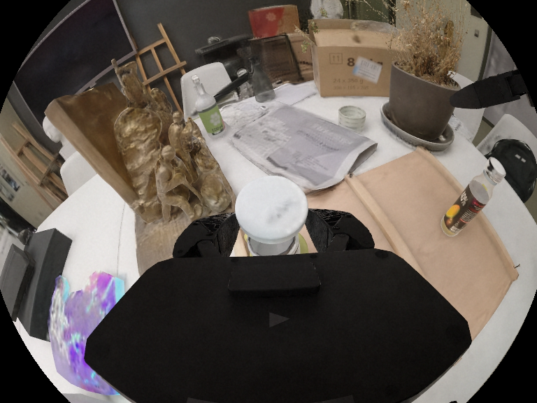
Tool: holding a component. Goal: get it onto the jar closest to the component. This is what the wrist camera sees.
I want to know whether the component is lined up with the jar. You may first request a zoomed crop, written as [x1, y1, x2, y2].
[190, 150, 320, 280]
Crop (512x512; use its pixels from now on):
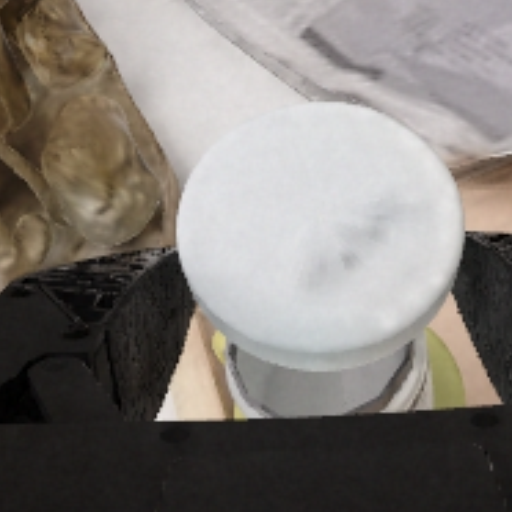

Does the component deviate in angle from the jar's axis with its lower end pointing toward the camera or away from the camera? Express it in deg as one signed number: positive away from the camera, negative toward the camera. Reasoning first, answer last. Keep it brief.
Lower end at (321, 238)
10 mm back along its center line: (320, 215)
If it were straight, that would be at (312, 212)
The difference has a component of 5.1 px toward the camera
At about 3.97 px/mm, that's 5.1 / 3.97 = 1.3 mm
Its top leans asin(1.3 / 10) = 7° that way, so its lower end points away from the camera
So: 7

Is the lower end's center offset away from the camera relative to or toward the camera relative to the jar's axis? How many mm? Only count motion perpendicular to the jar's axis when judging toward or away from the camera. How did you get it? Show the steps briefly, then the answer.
Lower end at (321, 238), jar at (317, 334)
Gap along the axis ≈ 49.8 mm
Pushed straight on, it lands at (353, 338)
Its miss has a component of 16.9 px toward the camera
Scale that way ≈ 3.28 px/mm
Offset = 16.9 / 3.28 = 5.2 mm
So: Toward, 5.2 mm
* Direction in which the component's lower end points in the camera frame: [0.04, 0.51, 0.86]
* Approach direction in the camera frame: [0.19, 0.58, 0.79]
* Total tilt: 10 deg
